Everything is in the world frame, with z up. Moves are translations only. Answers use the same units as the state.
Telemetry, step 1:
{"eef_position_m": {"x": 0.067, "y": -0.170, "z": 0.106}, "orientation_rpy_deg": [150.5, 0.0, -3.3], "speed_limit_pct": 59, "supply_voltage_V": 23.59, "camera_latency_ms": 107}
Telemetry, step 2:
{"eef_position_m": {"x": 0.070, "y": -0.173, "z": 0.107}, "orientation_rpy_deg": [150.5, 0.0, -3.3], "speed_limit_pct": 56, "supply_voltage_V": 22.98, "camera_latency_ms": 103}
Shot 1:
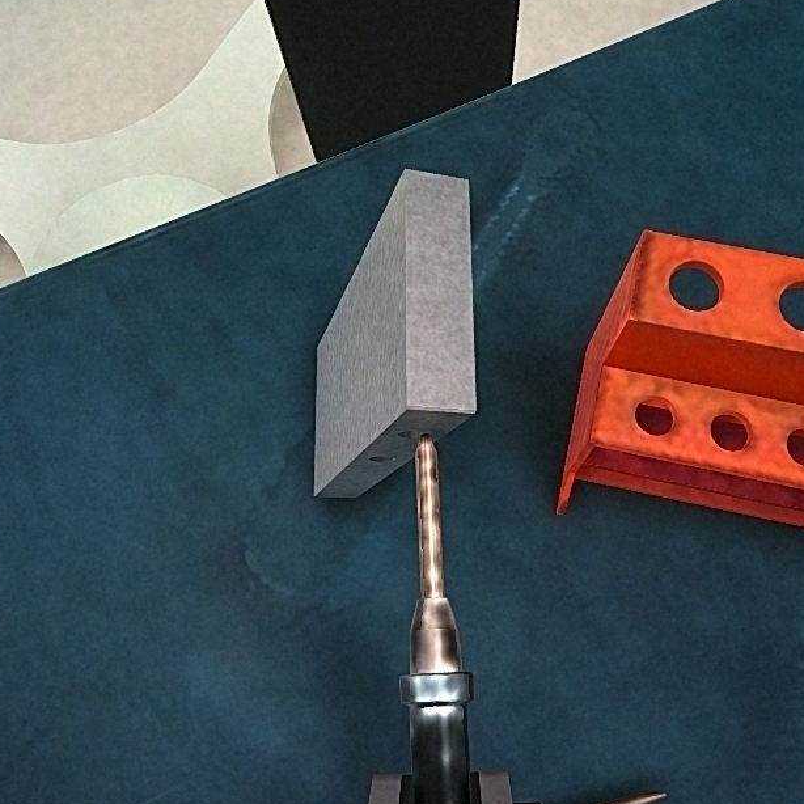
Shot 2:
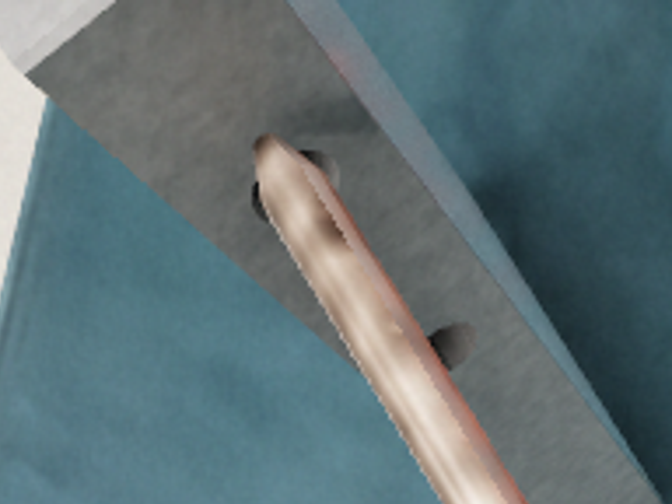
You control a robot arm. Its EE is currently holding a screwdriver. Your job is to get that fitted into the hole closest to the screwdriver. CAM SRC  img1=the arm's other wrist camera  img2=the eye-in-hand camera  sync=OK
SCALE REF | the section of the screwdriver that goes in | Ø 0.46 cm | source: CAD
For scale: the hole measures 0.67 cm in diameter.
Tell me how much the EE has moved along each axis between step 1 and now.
{"x": 0.003, "y": -0.003, "z": 0.001}
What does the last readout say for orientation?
[150.5, 0.0, -3.3]
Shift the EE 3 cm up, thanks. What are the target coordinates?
{"x": 0.070, "y": -0.173, "z": 0.137}
